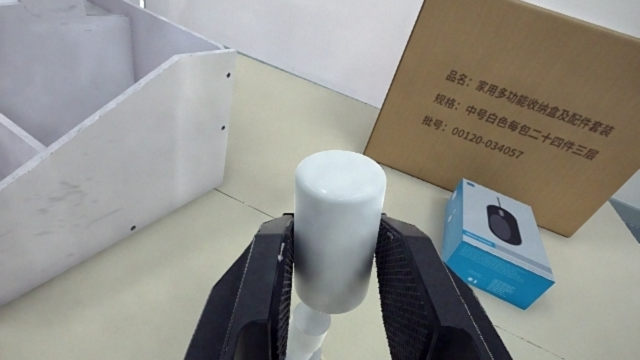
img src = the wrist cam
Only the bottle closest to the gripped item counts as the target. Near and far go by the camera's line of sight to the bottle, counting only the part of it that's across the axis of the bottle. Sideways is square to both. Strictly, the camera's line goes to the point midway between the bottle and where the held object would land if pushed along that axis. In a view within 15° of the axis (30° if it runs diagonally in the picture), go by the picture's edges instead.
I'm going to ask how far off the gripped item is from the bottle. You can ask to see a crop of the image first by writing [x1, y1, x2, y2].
[240, 110, 490, 360]
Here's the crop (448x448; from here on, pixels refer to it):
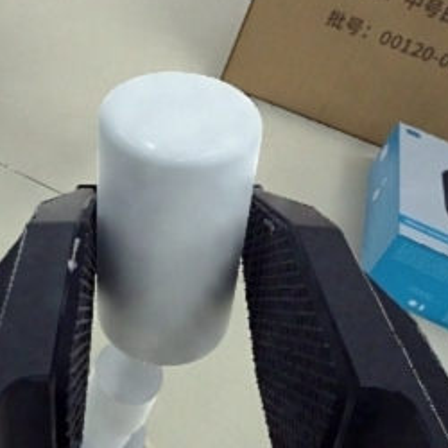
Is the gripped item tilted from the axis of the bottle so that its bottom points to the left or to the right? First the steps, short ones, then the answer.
Bottom at [163, 307]
30 mm back along its center line: [174, 176]
If it were straight, that would be at [218, 185]
The difference has a component of 43.2 px to the left
At about 6.68 px/mm, that's 43.2 / 6.68 = 6.5 mm
Its top leans asin(6.5 / 30) = 13° that way, so its bottom points to the right
Final answer: right
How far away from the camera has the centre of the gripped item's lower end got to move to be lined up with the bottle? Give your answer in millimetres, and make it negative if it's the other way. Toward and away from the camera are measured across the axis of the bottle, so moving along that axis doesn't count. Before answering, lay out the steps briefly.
Bottom at [163, 307], bottle at [130, 368]
Gap along the axis ≈ 22.8 mm
Pushed straight on, it lands at [132, 376]
Its miss has a component of 6.2 px nearer to the camera
Scale that way ≈ 4.4 px/mm
Offset = 6.2 / 4.4 = 1.4 mm
Final answer: 1.4
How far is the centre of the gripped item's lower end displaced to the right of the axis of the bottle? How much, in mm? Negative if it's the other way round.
0.9
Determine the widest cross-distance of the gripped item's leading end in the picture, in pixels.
134 px
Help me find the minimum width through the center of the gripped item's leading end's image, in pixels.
109 px
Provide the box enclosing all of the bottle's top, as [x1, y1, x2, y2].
[95, 337, 164, 403]
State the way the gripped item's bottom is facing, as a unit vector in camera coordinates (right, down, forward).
[-0.04, 0.83, 0.55]
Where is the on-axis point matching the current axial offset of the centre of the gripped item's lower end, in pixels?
[160, 299]
